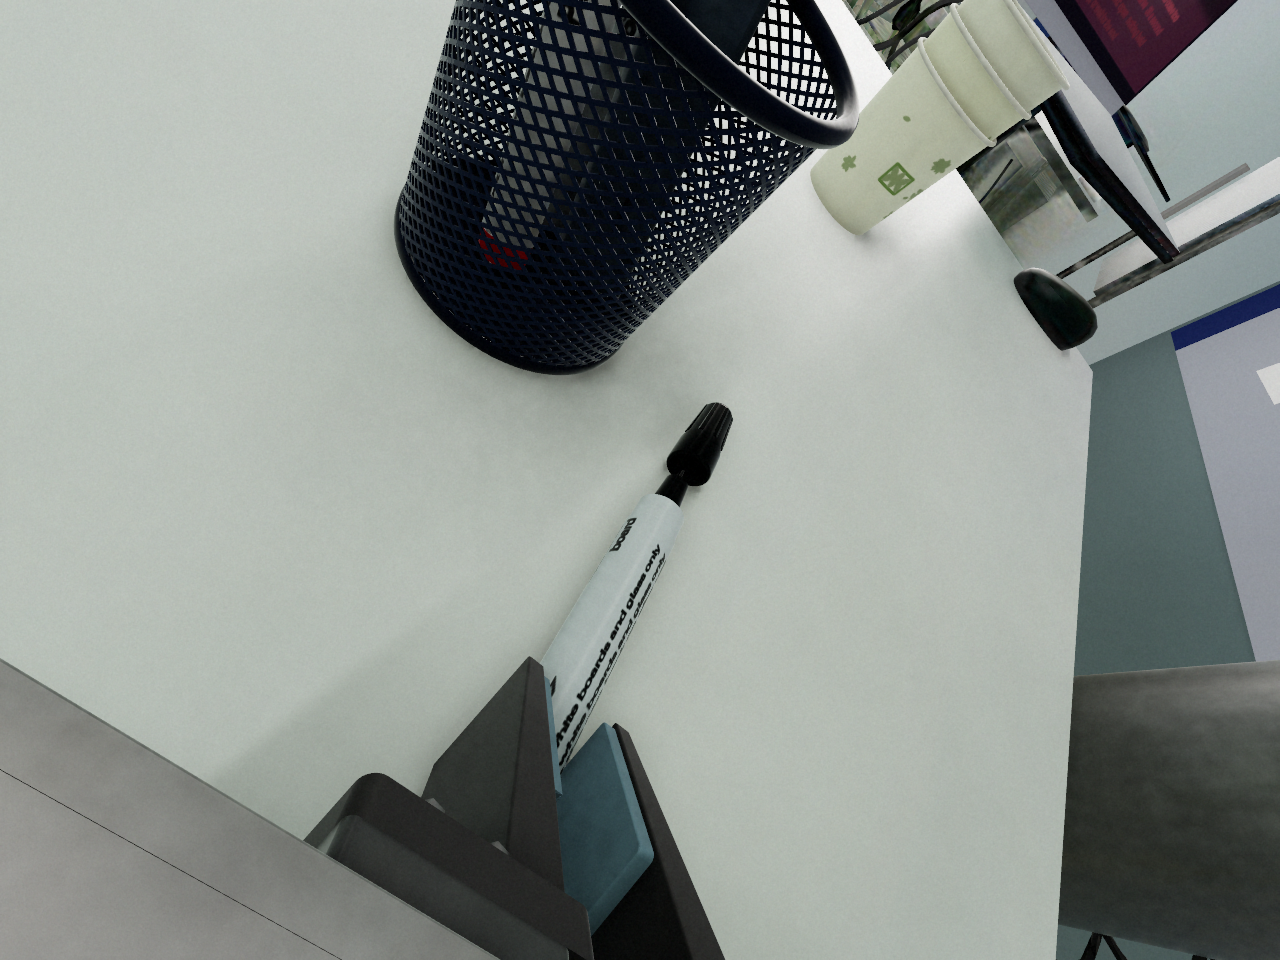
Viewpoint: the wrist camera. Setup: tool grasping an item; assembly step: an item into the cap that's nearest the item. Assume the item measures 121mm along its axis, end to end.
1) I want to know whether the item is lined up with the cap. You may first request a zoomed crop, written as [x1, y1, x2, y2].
[640, 450, 740, 550]
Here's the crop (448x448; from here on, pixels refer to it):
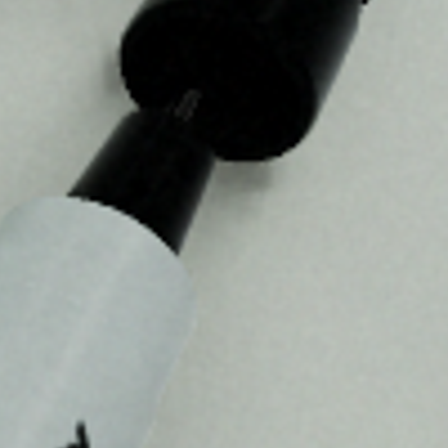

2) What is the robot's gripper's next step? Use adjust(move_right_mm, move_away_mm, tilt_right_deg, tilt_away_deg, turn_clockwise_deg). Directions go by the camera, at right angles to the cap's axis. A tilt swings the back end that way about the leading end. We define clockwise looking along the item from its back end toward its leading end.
adjust(1.0, -1.3, 0, 2, 0)
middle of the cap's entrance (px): (214, 86)
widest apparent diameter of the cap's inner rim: 178 px
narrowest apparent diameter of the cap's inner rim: 120 px
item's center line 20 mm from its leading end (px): (93, 279)
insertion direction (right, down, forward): [0.41, -0.66, 0.63]
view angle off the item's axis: 46 degrees
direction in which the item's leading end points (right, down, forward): [0.40, -0.65, 0.65]
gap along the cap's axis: 1 mm
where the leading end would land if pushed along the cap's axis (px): (196, 90)
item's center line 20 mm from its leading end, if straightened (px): (89, 283)
